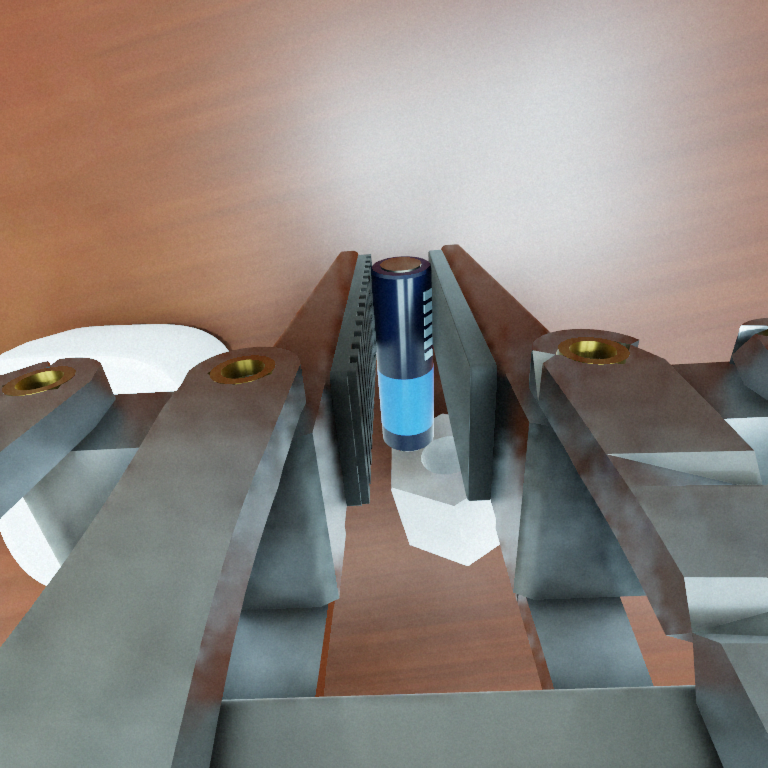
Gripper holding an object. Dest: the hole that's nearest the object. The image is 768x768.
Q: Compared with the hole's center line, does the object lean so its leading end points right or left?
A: Left
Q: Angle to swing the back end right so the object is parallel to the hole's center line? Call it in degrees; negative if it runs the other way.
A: -10
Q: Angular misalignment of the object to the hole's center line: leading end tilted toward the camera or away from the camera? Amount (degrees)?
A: Toward, 1°
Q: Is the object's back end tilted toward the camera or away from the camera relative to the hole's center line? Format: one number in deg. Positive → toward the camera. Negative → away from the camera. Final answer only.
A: -1
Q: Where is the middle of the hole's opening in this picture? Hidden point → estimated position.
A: (447, 454)
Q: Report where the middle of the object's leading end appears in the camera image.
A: (408, 440)
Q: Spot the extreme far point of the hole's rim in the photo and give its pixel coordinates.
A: (442, 437)
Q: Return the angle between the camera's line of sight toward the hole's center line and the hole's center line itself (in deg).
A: 46°
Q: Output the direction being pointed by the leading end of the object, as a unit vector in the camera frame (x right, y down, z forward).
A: [0.06, 0.84, 0.54]
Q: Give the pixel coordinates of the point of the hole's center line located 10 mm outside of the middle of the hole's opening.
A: (441, 428)
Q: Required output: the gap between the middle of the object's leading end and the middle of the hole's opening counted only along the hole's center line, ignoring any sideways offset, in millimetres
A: 7.9 mm
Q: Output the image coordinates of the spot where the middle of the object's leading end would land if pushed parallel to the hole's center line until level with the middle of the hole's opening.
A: (414, 460)
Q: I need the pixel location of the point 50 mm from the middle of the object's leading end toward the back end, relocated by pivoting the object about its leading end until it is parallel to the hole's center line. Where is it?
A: (361, 272)
